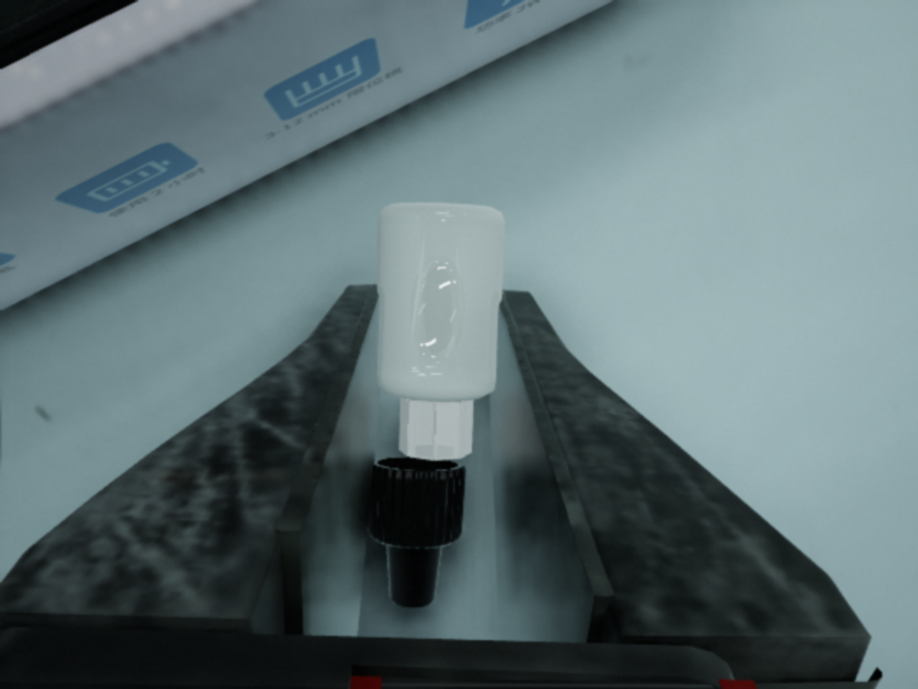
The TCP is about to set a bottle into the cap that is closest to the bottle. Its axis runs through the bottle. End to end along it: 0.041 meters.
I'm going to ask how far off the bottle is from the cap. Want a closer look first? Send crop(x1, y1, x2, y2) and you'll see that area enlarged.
crop(200, 240, 540, 580)
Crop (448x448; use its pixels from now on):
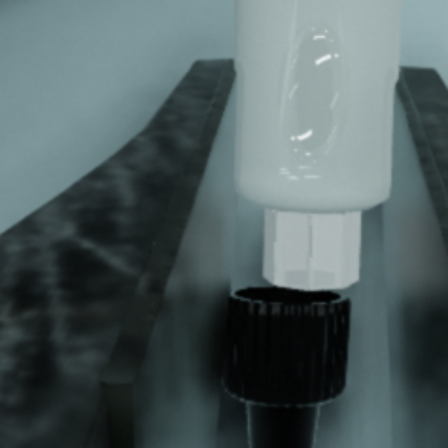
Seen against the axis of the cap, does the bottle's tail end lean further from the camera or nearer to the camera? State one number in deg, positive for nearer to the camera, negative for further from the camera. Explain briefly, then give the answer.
If it were straight, the bottle would be seen about 82° from end-on
It's seen about 76° from end-on
Its tail end leans 82 - 76 = 6° nearer to the camera, so its leading end points further from the camera
Final answer: 6
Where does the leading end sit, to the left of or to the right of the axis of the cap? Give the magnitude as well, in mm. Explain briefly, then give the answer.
Leading end at (311, 278), cap at (287, 294)
Gap along the axis ≈ 2.2 mm
Pushed straight in, it lands at (310, 295)
Its miss has a component of 22.7 px to the right
Scale that way ≈ 7.8 px/mm
Offset = 22.7 / 7.8 = 2.9 mm
Final answer: Right, 2.9 mm
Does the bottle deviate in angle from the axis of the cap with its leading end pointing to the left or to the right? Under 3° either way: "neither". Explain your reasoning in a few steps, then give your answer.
Leading end at (311, 278)
30 mm back along its center line: (317, 43)
If it were straight, that would be at (320, 45)
The difference has a component of 3.3 px to the left
At about 7.88 px/mm, that's 3.3 / 7.88 = 0.4 mm
Its tail end leans asin(0.4 / 30) = 1° that way, so its leading end points to the right
Final answer: neither
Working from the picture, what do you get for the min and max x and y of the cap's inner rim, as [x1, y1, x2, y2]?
[234, 286, 341, 303]
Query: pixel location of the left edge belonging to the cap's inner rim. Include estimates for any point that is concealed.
(233, 292)
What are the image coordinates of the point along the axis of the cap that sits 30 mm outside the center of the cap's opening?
(297, 61)
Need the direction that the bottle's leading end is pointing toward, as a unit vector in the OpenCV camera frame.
[-0.03, 0.99, 0.11]
